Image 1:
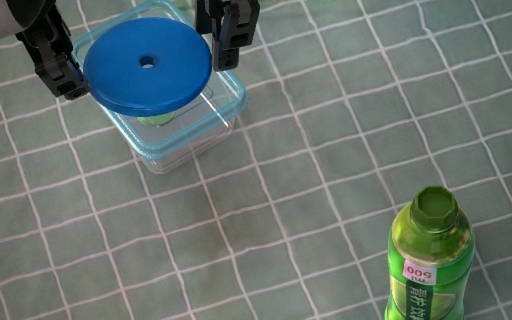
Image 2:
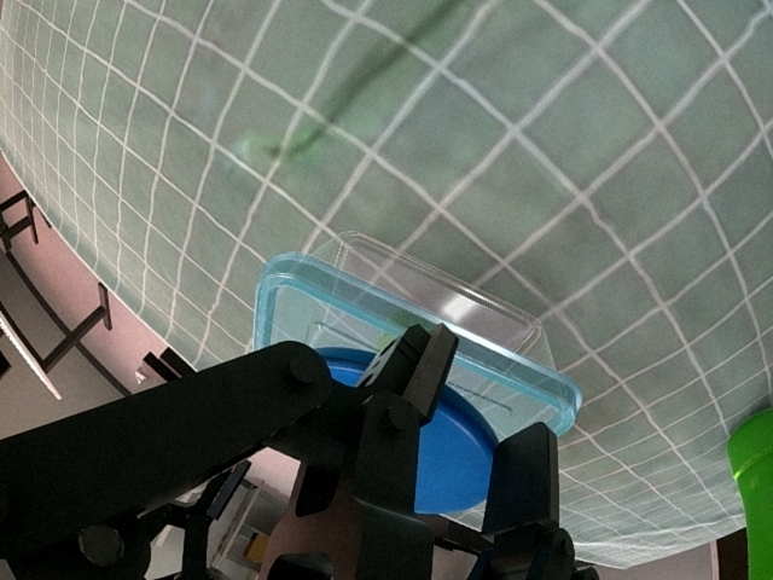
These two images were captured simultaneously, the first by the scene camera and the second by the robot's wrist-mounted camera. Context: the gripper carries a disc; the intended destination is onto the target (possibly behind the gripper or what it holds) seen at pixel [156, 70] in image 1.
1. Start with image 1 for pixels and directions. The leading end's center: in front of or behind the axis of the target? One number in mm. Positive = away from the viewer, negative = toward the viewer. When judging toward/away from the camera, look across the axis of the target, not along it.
-5
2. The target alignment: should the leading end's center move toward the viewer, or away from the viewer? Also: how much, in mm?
away, 5 mm
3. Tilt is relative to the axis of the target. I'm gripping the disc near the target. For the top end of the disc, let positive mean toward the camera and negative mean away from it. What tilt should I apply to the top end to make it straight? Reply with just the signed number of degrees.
7
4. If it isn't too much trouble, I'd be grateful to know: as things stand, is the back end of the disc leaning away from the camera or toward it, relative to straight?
Away
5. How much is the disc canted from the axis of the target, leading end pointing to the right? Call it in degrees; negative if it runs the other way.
1
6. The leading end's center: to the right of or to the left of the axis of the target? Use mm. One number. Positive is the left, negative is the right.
6
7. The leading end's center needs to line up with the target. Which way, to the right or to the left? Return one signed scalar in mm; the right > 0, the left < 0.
6
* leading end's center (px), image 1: (148, 70)
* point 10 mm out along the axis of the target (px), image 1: (155, 63)
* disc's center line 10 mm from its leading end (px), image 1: (147, 62)
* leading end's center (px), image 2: (380, 438)
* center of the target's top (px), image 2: (389, 415)
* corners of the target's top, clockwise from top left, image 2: (256, 256), (595, 413), (464, 493), (249, 399)
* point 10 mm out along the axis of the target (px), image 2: (382, 433)
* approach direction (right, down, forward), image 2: [0.28, -0.57, 0.77]
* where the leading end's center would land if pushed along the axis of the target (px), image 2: (386, 423)
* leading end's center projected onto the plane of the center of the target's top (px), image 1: (148, 76)
